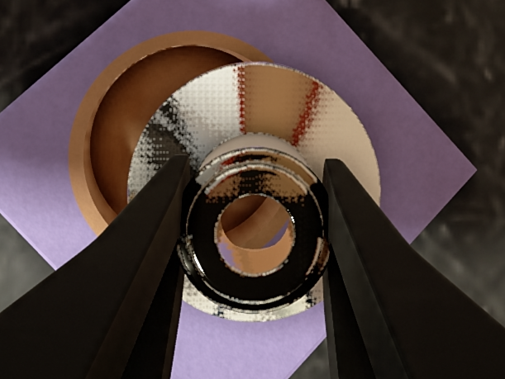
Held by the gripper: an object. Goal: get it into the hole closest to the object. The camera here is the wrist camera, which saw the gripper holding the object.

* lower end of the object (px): (254, 182)
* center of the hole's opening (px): (193, 150)
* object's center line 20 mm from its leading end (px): (254, 202)
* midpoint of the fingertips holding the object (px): (256, 182)
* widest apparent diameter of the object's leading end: 248 px
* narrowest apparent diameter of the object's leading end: 241 px
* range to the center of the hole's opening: 17.2 cm
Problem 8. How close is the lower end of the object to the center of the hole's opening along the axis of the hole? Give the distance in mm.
Can't tell exactly when looking along the axis: probably 17 to 35 mm. A side view would settle it.
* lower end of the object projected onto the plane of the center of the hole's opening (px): (240, 165)
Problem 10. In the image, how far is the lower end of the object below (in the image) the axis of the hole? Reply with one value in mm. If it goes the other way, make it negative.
4
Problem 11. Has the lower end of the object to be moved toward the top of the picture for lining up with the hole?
yes
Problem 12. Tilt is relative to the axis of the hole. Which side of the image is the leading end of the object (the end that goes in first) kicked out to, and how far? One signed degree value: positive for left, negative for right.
-9°
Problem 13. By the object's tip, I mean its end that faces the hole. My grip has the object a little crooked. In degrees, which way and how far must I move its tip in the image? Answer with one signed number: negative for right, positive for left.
9°
